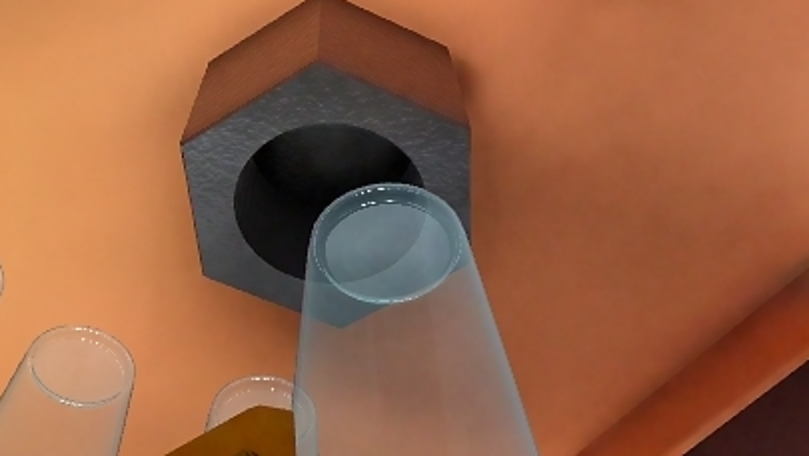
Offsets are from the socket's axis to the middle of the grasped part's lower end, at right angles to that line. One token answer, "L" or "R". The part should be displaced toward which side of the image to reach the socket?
L
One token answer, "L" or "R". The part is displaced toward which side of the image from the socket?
R
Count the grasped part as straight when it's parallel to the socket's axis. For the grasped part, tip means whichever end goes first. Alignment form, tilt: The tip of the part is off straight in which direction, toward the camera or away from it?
The tip is off straight by 3° toward the camera.
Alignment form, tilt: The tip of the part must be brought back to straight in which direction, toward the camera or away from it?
The tip must be brought back 3° away from the camera.
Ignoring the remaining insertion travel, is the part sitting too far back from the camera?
Yes.
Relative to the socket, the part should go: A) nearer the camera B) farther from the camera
A
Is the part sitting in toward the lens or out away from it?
out
